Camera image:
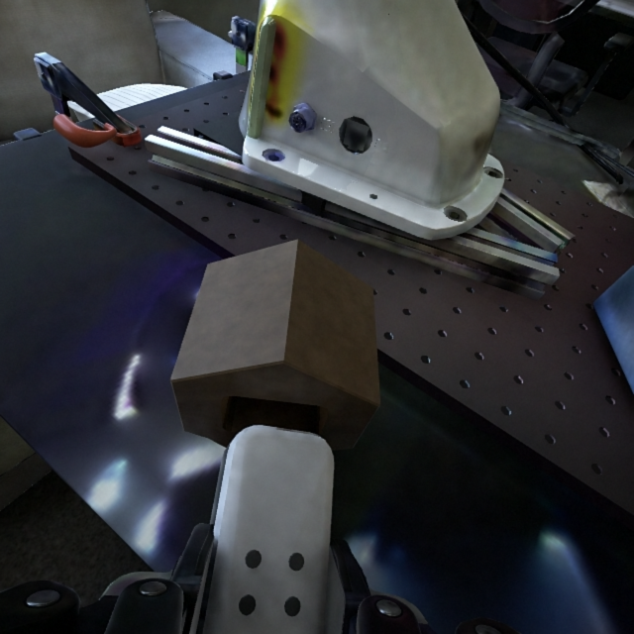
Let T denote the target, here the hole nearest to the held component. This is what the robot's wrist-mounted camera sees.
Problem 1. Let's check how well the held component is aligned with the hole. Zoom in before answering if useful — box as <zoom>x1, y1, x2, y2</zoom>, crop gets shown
<zoom>80, 294, 420, 634</zoom>
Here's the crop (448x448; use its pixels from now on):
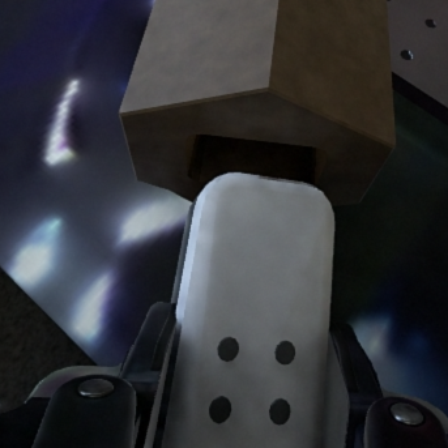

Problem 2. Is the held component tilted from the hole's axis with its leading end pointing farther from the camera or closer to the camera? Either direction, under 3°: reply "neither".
Closer

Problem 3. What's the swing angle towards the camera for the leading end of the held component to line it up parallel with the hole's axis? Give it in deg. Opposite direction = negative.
-11

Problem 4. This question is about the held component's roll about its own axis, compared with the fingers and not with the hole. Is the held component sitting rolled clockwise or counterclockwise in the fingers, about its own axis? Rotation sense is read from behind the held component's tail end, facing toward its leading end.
Clockwise

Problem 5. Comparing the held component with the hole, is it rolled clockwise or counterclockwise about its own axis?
Clockwise

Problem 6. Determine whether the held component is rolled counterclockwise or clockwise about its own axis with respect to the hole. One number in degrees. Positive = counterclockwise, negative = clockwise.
-10

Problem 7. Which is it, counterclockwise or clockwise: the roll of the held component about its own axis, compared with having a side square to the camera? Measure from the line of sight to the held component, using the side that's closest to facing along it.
Clockwise

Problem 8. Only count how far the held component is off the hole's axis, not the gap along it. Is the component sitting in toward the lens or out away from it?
in

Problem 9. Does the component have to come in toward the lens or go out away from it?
out
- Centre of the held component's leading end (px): (262, 184)
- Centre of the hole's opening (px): (254, 165)
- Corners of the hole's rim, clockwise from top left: (184, 132), (331, 149), (312, 193), (187, 180)
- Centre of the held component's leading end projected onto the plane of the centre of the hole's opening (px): (265, 156)
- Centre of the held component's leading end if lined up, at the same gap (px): (251, 192)
